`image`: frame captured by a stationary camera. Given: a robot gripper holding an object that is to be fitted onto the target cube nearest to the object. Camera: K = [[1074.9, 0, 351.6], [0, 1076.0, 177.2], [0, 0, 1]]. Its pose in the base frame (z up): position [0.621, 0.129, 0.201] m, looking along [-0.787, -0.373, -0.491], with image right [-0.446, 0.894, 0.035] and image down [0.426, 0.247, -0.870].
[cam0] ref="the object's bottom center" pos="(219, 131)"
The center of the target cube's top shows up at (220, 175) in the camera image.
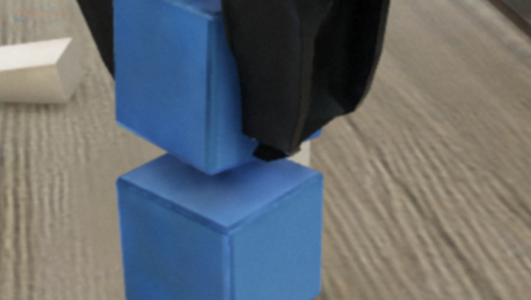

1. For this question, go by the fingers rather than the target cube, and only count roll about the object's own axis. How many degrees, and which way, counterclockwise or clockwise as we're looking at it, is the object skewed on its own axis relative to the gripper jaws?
5 degrees clockwise

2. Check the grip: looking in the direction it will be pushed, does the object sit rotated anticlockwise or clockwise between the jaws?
It sits rotated clockwise between the jaws.

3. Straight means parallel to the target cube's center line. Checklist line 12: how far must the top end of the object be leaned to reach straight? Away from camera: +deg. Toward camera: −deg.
-2°

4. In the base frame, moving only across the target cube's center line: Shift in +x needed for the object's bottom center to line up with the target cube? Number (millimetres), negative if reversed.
6.6

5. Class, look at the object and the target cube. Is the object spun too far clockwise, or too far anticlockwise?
clockwise

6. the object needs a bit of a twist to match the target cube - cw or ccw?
ccw

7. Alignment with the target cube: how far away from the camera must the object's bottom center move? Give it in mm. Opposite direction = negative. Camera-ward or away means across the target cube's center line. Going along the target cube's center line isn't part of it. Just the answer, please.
-7.9

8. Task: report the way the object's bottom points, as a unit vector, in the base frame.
[0.06, -0.02, -1.00]

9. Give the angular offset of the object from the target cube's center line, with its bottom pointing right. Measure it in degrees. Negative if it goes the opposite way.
-3

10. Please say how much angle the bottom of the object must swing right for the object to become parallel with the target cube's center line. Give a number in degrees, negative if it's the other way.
3

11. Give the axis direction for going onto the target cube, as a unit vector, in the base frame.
[0.00, 0.00, -1.00]

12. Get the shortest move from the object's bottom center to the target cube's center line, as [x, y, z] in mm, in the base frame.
[6.6, 4.3, 0.0]
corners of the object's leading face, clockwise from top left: (112, 124), (227, 91), (324, 137), (209, 178)
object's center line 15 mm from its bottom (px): (221, 58)
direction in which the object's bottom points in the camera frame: [-0.08, 0.89, 0.45]
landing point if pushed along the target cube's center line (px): (219, 155)
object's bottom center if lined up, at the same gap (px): (219, 150)
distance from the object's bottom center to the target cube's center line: 7.9 mm
